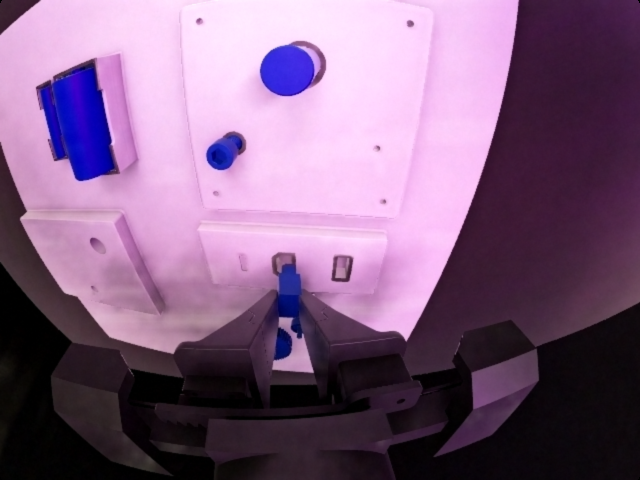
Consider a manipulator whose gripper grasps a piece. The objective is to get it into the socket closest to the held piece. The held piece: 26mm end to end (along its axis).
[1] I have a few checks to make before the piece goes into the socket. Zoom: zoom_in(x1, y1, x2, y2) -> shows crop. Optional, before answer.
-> zoom_in(230, 240, 330, 340)
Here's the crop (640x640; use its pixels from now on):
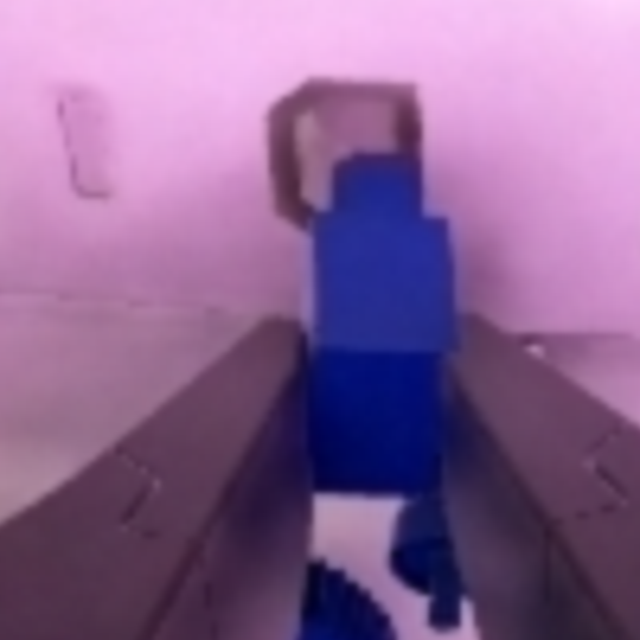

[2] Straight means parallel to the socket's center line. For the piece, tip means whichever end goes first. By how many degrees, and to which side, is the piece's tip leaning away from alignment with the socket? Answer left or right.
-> 8 degrees, left

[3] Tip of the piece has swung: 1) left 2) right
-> 1

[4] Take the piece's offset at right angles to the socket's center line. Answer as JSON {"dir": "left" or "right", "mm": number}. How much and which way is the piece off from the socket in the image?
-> {"dir": "right", "mm": 2.8}

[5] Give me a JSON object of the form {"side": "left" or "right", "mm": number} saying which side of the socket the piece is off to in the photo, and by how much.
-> {"side": "right", "mm": 2.8}

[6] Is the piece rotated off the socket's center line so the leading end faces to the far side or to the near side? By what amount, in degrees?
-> far side, 2 deg
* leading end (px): [366, 213]
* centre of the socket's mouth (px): [345, 167]
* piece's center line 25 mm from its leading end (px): [375, 416]
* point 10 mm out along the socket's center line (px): [332, 240]
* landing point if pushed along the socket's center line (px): [373, 167]
